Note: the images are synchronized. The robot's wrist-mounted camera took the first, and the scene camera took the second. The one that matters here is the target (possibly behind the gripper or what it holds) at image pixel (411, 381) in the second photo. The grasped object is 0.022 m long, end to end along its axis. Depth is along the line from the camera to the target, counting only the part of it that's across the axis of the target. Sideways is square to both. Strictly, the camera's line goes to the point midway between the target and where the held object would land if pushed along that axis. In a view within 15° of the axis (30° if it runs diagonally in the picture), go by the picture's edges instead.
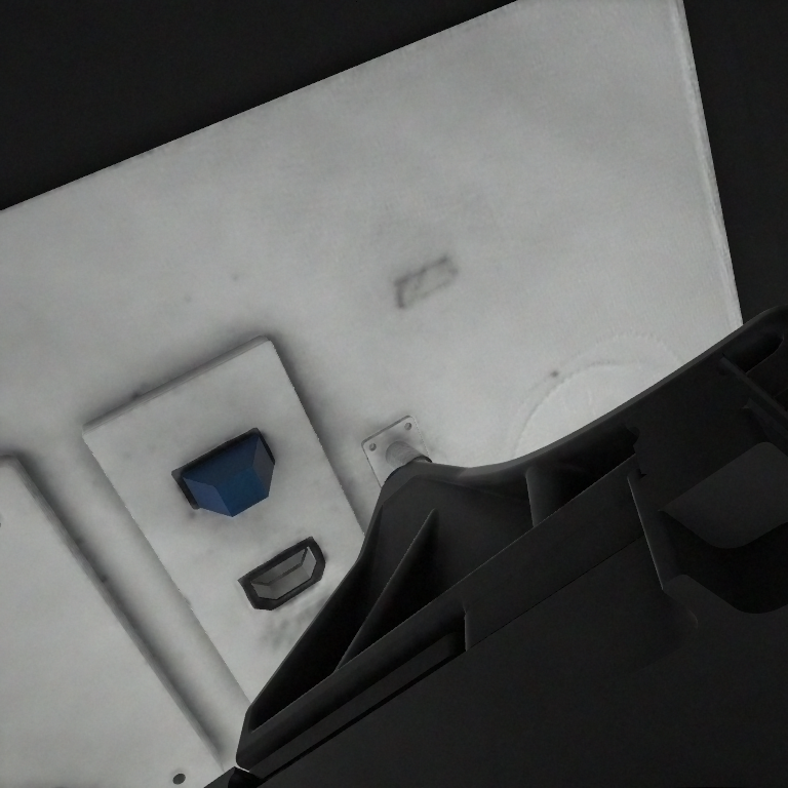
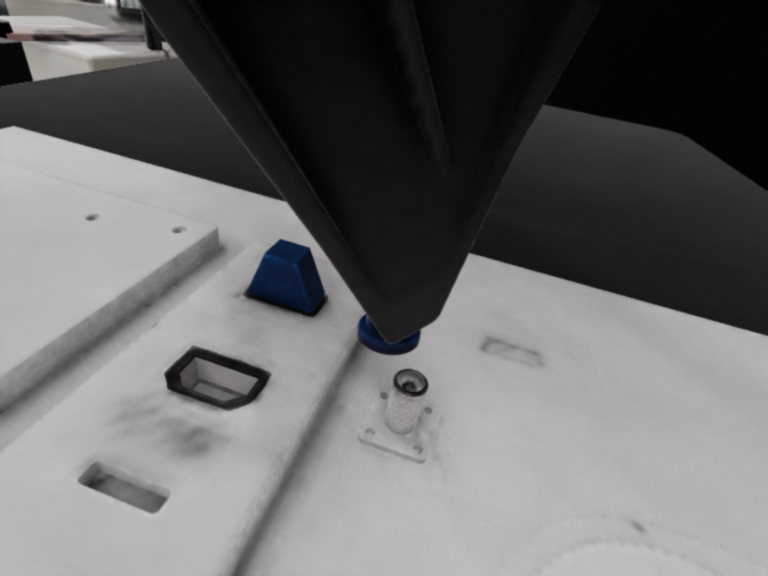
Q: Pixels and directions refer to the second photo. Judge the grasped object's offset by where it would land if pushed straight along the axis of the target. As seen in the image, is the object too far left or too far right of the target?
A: Too far left
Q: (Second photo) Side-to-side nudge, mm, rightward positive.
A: 8 mm
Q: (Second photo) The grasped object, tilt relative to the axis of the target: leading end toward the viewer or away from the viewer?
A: Toward
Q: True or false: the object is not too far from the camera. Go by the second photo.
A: False
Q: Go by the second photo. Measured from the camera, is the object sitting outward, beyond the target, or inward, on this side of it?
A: Outward
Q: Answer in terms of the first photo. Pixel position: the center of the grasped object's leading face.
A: (408, 490)
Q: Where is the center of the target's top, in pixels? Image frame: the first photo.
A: (420, 470)
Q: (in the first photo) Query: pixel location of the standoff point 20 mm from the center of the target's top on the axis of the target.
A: (456, 496)
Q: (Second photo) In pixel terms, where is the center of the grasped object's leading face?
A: (388, 337)
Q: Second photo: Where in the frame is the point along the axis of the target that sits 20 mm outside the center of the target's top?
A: (429, 316)
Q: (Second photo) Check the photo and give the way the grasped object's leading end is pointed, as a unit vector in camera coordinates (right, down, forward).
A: [-0.12, 0.88, 0.46]
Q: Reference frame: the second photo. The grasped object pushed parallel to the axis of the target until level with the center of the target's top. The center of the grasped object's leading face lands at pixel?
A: (382, 364)
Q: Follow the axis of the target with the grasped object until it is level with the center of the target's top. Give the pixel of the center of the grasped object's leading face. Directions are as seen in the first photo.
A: (394, 478)
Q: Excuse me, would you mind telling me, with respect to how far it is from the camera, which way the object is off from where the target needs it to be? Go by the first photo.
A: Too near the camera
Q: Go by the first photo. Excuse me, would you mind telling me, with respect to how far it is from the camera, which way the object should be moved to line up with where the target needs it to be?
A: Farther from the camera
